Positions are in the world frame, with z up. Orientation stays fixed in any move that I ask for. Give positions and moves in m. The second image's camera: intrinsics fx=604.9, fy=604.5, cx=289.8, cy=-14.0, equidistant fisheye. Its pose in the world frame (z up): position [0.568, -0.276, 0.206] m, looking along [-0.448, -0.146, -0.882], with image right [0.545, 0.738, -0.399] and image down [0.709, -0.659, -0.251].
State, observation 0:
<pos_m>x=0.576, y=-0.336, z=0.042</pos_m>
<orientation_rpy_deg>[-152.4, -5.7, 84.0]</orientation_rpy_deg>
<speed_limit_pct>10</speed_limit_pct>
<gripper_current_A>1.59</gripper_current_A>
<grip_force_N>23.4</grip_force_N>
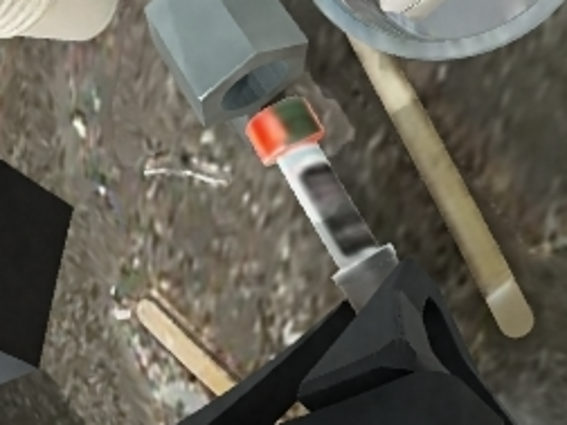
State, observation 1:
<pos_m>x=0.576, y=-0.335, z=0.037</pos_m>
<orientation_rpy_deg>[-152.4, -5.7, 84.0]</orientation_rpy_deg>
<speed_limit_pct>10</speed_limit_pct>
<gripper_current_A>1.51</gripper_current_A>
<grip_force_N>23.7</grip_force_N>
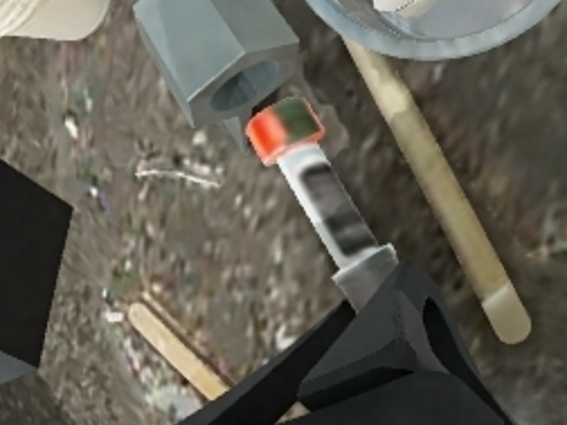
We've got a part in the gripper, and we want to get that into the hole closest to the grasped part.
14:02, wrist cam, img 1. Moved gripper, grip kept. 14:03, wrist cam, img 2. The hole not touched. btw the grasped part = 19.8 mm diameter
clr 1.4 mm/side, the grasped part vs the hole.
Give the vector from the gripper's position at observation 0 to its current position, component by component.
x=0.000, y=0.001, z=-0.005
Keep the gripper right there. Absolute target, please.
x=0.576, y=-0.335, z=0.037
